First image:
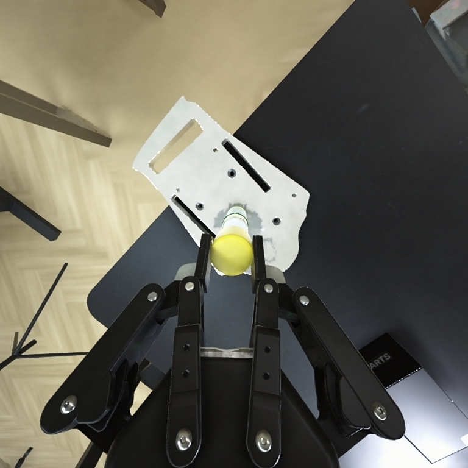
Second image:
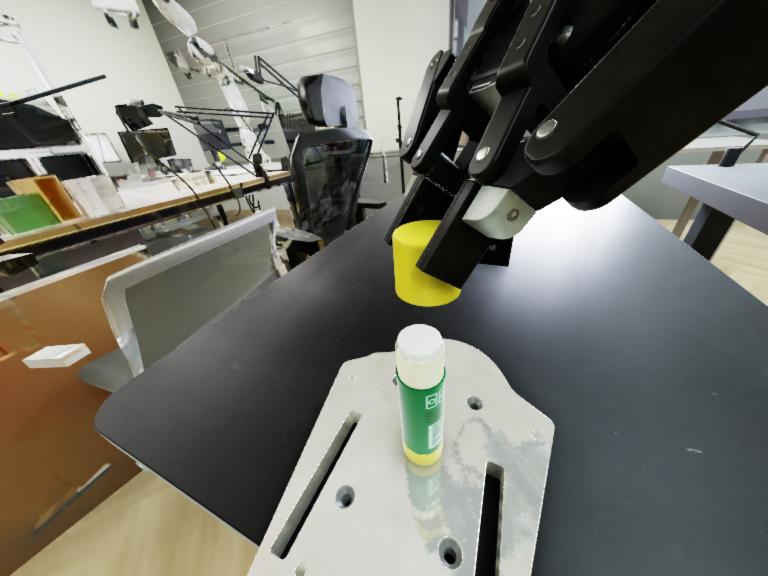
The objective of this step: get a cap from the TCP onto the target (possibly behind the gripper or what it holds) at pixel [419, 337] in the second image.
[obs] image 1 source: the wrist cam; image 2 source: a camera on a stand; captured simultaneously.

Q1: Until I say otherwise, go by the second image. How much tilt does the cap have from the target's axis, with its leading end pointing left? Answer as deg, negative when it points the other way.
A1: 0
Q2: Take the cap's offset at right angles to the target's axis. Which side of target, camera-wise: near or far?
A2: Far.
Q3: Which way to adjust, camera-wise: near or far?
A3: Near.
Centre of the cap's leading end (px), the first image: [233, 243]
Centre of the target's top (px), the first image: [234, 230]
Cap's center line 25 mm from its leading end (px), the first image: [231, 254]
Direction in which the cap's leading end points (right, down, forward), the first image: [0.03, -0.24, 0.97]
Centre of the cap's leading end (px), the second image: [427, 288]
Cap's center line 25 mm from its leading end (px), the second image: [427, 239]
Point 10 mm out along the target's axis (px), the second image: [419, 323]
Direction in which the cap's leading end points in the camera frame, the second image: [0.08, 0.85, 0.52]
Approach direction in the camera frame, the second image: [0.09, 0.85, 0.52]
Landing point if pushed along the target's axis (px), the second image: [427, 335]
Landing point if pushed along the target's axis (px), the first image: [234, 235]
